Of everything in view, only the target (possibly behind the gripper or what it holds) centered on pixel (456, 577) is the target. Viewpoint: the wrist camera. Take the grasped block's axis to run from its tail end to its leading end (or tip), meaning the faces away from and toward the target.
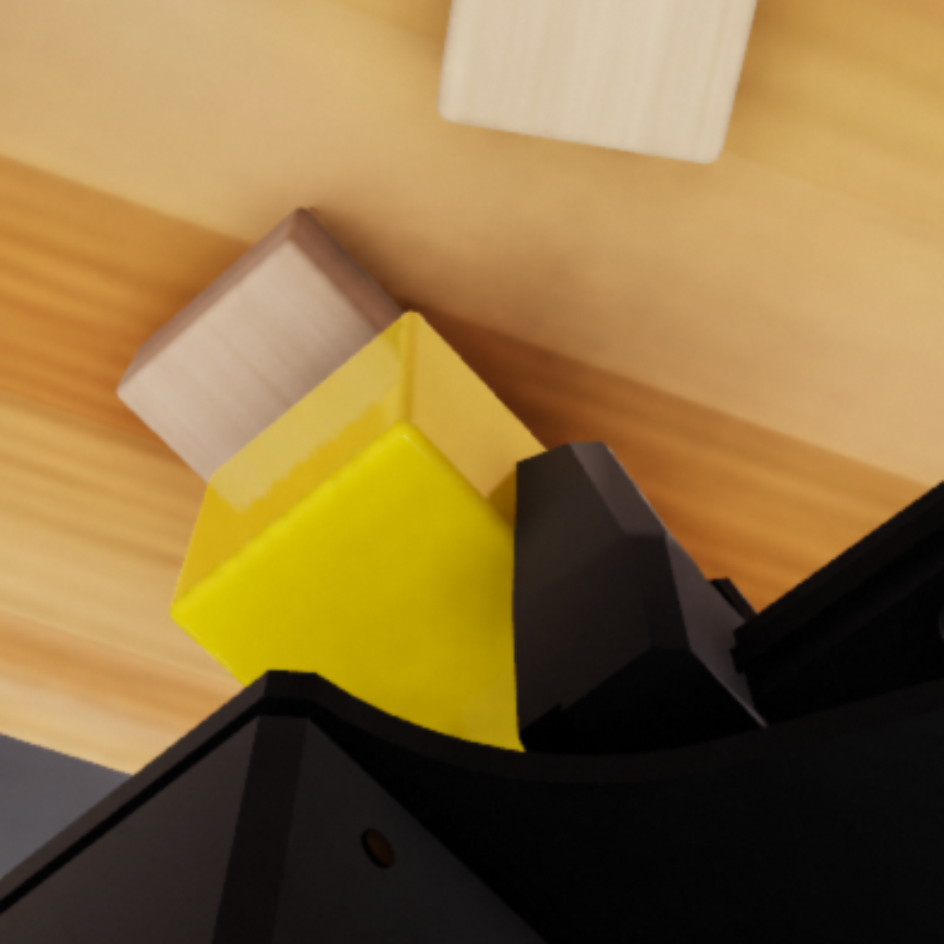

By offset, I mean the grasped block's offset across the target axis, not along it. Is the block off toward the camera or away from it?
toward

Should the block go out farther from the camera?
Yes

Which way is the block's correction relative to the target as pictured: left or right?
Left

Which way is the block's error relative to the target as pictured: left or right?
Right
